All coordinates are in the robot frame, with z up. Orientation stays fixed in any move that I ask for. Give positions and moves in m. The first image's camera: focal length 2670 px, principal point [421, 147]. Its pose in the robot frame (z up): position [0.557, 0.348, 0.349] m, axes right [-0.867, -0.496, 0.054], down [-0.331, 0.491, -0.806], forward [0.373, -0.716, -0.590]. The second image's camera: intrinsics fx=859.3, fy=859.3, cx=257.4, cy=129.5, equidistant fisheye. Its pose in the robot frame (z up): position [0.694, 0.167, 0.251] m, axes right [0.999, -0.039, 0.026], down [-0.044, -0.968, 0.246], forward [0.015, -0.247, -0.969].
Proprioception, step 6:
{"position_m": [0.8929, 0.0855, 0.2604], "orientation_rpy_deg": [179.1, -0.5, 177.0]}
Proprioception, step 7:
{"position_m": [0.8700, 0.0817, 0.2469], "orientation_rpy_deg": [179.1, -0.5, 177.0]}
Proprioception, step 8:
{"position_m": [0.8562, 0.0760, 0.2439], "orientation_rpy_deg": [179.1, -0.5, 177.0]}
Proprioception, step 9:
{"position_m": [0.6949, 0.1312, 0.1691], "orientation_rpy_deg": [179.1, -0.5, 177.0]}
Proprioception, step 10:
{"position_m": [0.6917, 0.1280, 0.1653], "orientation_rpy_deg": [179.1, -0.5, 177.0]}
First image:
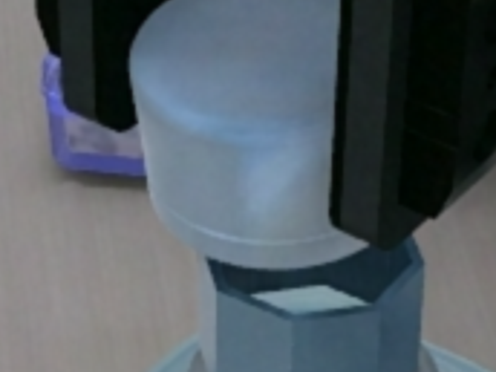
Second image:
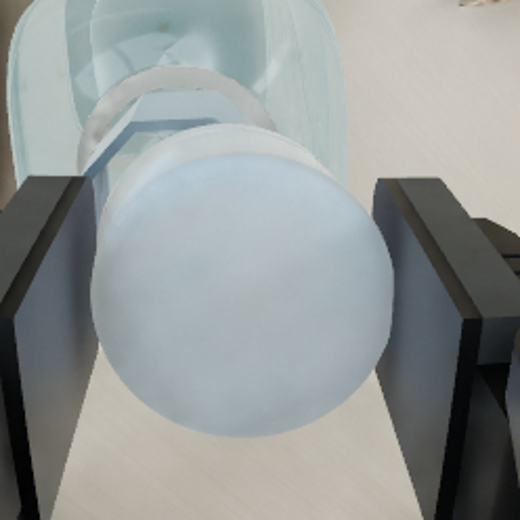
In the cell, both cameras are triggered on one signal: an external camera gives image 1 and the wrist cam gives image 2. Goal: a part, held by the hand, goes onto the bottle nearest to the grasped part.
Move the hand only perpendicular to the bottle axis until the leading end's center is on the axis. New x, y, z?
[0.6854, 0.1307, 0.1653]
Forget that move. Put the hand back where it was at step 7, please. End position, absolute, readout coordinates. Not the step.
[0.8700, 0.0817, 0.2469]
